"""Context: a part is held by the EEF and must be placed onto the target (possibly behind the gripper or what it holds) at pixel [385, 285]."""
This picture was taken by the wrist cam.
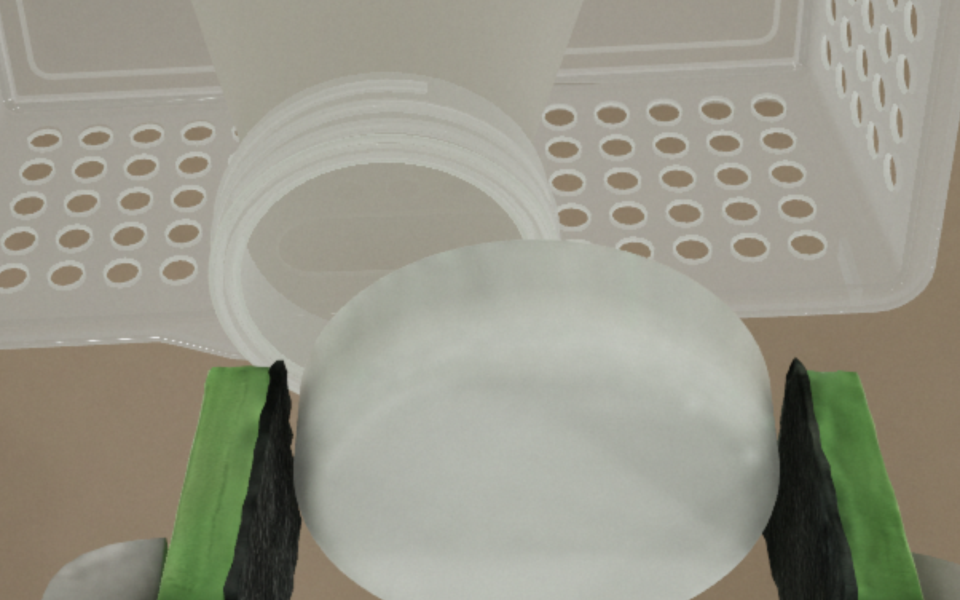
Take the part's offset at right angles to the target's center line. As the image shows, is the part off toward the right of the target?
Yes

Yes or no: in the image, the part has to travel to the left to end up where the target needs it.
Yes

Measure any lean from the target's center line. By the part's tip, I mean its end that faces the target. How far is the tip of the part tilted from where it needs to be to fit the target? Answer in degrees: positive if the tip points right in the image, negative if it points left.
+3°

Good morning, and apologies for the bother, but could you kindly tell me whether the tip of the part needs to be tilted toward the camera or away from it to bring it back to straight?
Away

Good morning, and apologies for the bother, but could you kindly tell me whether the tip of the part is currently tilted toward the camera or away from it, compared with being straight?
Toward

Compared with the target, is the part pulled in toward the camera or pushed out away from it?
Pulled in

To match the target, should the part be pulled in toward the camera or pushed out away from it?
Pushed out

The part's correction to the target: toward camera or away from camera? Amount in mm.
Away from camera, 5 mm.
